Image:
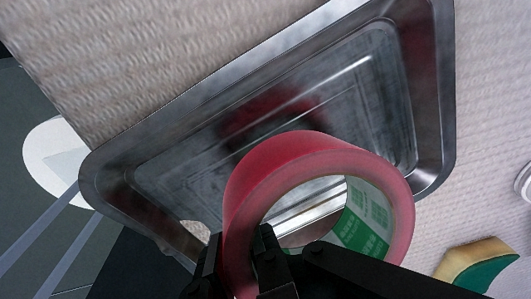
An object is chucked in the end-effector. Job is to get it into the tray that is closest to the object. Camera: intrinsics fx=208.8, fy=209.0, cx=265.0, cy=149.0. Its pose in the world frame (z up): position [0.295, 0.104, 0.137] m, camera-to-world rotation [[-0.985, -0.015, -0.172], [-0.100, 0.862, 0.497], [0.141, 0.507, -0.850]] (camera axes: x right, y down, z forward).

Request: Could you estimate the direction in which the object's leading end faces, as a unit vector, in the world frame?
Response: [0.03, 0.26, -0.96]
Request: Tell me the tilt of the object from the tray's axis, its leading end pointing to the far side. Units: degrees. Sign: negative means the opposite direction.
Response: 13.1
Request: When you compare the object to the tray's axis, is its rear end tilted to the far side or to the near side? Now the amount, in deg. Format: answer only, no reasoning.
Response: near side, 13.1°
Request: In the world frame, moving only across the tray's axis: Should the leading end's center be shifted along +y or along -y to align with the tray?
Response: -y
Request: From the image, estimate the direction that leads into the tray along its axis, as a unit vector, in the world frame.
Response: [0.00, 0.00, -1.00]
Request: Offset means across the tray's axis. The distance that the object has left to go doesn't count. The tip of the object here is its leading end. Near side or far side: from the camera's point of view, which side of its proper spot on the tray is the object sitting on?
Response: Far side
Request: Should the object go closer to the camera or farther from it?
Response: Closer
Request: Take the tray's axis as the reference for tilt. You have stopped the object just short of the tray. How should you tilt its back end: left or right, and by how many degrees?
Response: Left, 8.1°
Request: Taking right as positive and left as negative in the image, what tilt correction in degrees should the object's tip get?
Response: 8.1°
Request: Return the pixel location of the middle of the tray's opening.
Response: (291, 181)
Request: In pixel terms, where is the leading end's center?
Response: (297, 202)
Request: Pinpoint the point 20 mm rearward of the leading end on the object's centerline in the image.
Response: (308, 218)
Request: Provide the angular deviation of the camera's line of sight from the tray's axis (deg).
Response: 42.1°
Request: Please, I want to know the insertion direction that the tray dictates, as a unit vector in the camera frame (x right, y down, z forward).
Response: [-0.14, -0.51, 0.85]
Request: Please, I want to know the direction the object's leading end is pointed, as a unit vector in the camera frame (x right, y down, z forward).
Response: [-0.19, -0.26, 0.95]
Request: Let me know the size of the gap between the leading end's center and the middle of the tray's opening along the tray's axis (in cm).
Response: 2.01 cm
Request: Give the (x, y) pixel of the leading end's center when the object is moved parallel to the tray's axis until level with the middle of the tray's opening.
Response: (290, 183)
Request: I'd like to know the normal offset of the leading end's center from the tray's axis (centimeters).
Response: 0.21 cm
